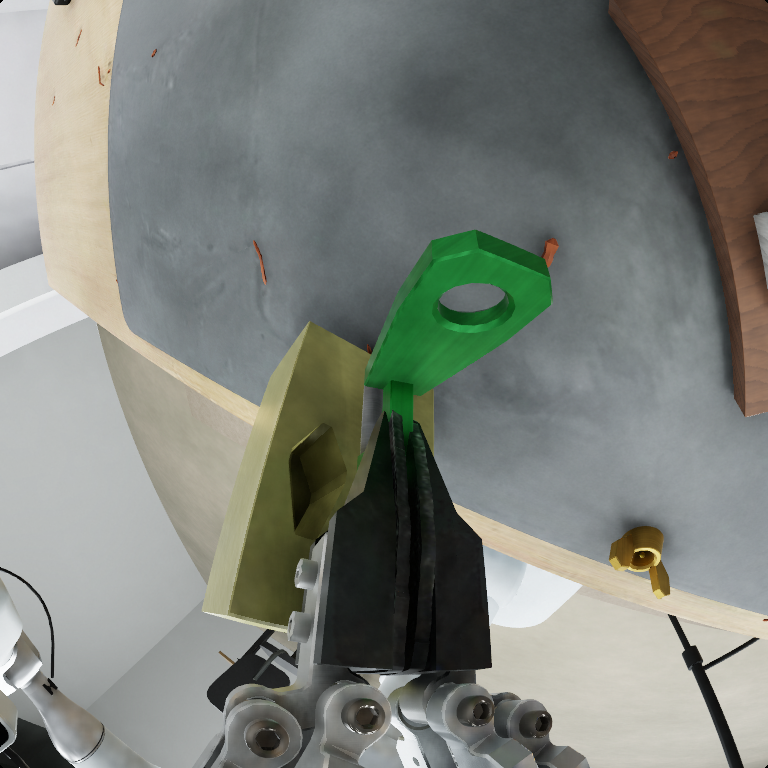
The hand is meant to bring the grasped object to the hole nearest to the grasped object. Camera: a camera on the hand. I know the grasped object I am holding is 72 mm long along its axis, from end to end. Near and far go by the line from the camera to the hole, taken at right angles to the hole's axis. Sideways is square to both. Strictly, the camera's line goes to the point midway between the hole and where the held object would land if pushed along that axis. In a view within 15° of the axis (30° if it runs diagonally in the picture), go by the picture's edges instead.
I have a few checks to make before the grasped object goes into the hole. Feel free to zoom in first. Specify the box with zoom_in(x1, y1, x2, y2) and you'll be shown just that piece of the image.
zoom_in(210, 200, 620, 610)
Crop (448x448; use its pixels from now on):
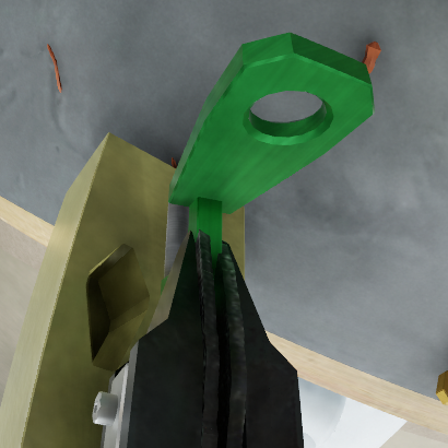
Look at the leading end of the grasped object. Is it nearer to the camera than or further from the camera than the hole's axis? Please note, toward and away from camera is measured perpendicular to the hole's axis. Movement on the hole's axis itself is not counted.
Further
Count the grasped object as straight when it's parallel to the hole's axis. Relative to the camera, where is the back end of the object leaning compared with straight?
Toward the camera
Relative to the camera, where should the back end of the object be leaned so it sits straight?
Away from the camera
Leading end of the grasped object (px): (173, 239)
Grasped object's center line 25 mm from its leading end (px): (208, 205)
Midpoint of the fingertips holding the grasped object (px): (203, 233)
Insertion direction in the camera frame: [-0.57, 0.51, 0.64]
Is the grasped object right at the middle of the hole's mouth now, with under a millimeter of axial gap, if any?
No
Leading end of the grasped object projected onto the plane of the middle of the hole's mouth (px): (154, 254)
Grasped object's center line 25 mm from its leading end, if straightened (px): (231, 192)
